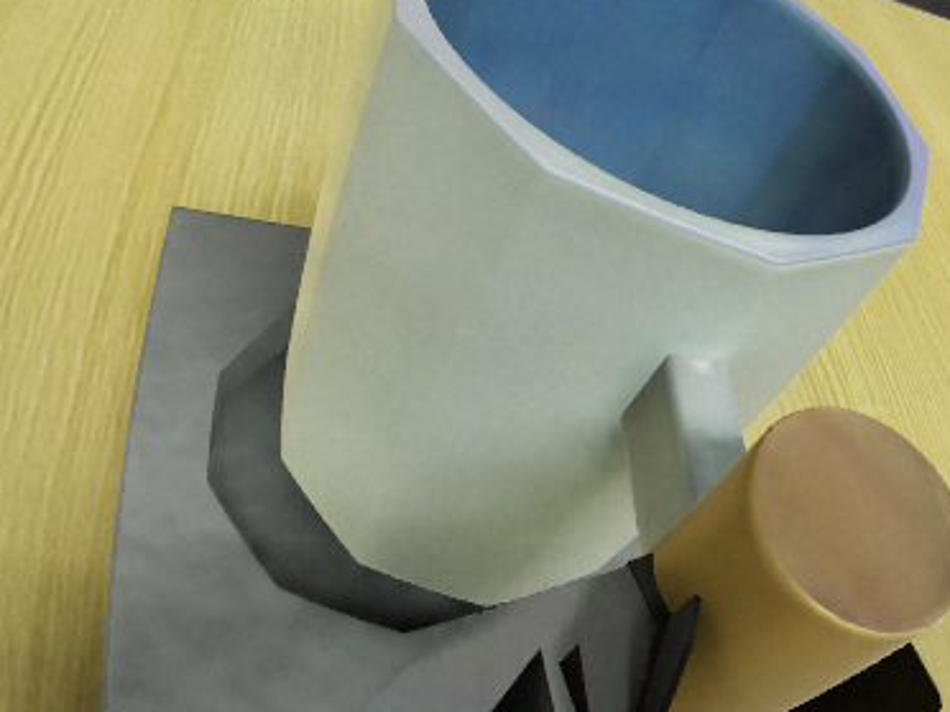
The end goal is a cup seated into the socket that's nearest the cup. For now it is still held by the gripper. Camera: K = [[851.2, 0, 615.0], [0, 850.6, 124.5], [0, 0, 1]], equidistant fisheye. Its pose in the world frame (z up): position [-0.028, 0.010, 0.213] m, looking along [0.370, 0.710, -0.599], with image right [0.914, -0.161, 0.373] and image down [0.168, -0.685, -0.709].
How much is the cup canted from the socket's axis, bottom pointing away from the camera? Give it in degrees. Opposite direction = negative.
-4
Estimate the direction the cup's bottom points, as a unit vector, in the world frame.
[-0.04, -0.07, -1.00]
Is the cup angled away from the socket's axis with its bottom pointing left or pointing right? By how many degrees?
0°
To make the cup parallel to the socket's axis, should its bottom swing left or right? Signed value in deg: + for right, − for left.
0
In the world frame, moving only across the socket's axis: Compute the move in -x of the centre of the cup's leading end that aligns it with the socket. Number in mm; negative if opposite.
12.6
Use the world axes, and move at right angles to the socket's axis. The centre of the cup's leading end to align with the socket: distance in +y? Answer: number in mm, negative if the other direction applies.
1.3
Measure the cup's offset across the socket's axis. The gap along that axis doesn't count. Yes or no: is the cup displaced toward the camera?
No
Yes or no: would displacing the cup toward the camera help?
Yes
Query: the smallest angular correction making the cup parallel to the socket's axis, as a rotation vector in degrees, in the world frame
[4, -2, 0]
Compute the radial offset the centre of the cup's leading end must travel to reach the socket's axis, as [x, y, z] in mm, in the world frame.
[-12.6, 1.3, 0.0]
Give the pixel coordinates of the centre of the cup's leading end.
[465, 428]
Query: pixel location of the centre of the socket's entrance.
[395, 447]
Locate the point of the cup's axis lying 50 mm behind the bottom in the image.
[545, 283]
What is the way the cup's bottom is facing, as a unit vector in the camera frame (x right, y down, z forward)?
[-0.40, 0.75, 0.53]
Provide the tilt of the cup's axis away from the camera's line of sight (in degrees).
35°
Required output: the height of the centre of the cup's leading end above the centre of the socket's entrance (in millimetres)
14.5 mm
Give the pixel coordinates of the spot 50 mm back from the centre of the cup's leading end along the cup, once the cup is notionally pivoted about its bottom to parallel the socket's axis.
[537, 297]
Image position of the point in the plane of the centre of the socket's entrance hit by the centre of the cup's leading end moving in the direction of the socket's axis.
[450, 456]
